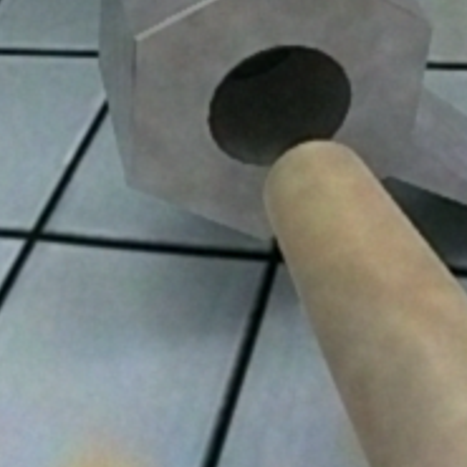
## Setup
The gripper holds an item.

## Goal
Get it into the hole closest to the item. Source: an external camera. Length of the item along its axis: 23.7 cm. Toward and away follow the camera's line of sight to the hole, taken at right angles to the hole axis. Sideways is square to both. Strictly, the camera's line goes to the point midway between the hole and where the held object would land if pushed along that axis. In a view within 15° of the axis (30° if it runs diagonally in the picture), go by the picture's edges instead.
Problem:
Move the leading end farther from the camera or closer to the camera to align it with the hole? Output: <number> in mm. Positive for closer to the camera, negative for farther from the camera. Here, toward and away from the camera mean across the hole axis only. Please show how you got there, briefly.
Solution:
Leading end at [314, 186], hole at [280, 108]
Gap along the axis ≈ 12.6 mm
Pushed straight in, it lands at [284, 120]
Its miss has a component of 12.7 px farther from the camera
Scale that way ≈ 6.66 px/mm
Offset = 12.7 / 6.66 = 1.9 mm
Answer: 1.9
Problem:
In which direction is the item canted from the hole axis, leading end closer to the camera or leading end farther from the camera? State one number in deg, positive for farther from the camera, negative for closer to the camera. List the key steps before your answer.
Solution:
Leading end at [314, 186]
30 mm back along its center line: [397, 336]
If it were straight, that would be at [410, 397]
The difference has a component of 53.1 px closer to the camera
At about 7.6 px/mm, that's 53.1 / 7.6 = 7.0 mm
Its rear end leans asin(7.0 / 30) = 13° that way, so its leading end points farther from the camera
Answer: 13
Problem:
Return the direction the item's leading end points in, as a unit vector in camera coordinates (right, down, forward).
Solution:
[-0.17, -0.29, 0.94]
